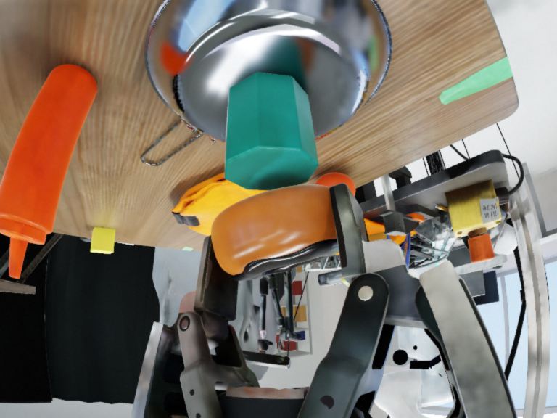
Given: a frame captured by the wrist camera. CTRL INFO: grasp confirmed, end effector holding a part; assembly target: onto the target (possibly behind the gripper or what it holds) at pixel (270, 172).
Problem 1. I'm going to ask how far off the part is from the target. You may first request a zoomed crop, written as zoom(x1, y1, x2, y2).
zoom(160, 80, 380, 300)
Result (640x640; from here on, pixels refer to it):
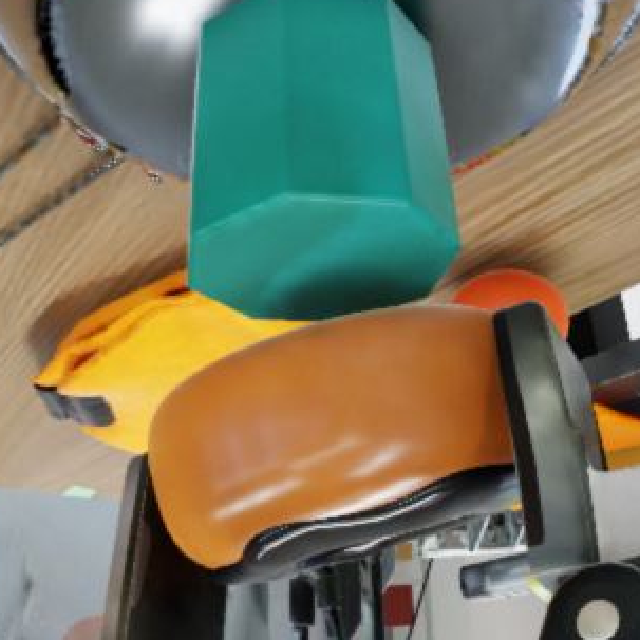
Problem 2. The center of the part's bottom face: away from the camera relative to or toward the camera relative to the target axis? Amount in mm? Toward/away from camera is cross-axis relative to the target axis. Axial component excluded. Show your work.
Leading end at (329, 370), target at (319, 270)
Gap along the axis ≈ 9.7 mm
Pushed straight on, it lands at (326, 312)
Its miss has a component of 42.4 px away from the camera
Scale that way ≈ 2.87 px/mm
Offset = 42.4 / 2.87 = 14.8 mm
=> Away, 14.8 mm
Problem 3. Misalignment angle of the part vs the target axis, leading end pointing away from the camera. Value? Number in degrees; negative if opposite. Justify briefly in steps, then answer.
If it were straight, the part would be seen about 70° from end-on
It's seen about 75° from end-on
Its back end leans 75 - 70 = 5° away from the camera, so its leading end points toward the camera
=> -5
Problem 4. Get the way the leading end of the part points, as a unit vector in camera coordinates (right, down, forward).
[-0.24, -0.94, 0.25]
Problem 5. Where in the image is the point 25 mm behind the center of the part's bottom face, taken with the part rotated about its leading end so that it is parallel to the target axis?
(338, 531)
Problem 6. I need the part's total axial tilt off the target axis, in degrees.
12°
